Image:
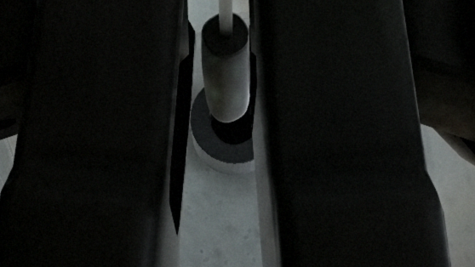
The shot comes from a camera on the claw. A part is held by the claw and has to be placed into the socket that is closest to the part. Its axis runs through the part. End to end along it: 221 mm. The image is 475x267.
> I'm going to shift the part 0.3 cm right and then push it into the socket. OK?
Yes. It's already straight, so go ahead.
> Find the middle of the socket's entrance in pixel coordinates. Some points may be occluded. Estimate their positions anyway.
(235,118)
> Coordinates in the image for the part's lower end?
(227,103)
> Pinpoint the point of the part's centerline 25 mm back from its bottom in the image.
(227,85)
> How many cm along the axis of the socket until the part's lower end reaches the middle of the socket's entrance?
Hard to tell when looking along the axis: roughly 1.9 to 5.3 cm. A look from the side would help.
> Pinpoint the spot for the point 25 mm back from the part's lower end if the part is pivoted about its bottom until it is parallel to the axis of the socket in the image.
(228,86)
